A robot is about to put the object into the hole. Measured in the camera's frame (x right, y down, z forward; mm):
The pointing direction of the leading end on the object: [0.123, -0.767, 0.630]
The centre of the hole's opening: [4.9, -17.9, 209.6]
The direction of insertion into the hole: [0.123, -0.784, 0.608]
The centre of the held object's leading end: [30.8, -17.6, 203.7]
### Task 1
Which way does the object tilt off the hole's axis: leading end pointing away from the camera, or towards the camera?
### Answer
Away

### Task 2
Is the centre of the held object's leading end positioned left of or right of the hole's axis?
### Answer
Right

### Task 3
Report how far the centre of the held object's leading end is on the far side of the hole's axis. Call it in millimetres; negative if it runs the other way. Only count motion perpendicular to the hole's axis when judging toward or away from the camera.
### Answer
-4.4
